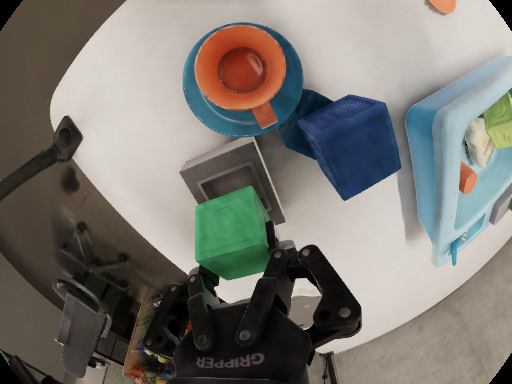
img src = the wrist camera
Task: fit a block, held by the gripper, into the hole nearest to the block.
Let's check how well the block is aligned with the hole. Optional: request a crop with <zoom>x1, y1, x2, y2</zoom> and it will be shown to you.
<zoom>160, 90, 340, 270</zoom>
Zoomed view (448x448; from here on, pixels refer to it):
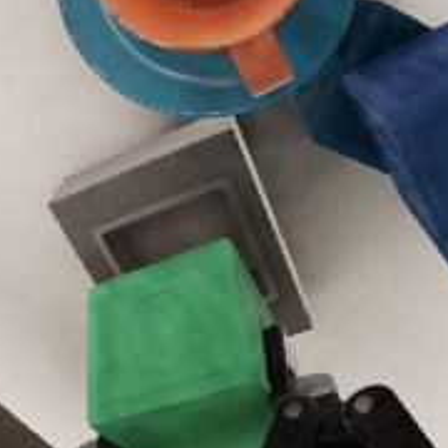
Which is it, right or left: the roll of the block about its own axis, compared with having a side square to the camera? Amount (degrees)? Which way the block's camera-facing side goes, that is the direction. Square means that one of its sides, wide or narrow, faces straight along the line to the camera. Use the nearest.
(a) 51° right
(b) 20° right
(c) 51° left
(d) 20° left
d
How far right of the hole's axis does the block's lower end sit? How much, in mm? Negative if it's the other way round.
+0.8
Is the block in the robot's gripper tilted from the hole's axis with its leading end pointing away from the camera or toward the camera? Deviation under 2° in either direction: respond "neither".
toward
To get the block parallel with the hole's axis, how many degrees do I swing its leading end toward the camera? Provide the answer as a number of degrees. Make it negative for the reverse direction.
-16
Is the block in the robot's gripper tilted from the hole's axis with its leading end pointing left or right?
left
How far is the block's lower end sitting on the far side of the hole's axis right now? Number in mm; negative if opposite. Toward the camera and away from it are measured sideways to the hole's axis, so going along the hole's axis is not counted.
-4.0
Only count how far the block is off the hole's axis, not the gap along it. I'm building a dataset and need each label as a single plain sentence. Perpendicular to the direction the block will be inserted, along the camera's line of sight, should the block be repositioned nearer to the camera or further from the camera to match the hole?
It should be repositioned further from the camera.
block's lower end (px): (186, 304)
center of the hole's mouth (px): (187, 265)
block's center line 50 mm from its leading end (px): (202, 427)
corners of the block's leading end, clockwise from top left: (86, 286), (227, 233), (274, 318), (155, 357)
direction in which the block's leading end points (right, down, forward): [-0.16, -0.72, 0.67]
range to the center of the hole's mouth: 22.4 cm
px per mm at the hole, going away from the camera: 2.0
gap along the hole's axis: 33.9 mm
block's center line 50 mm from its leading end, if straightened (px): (179, 402)
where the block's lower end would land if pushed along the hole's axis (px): (190, 258)
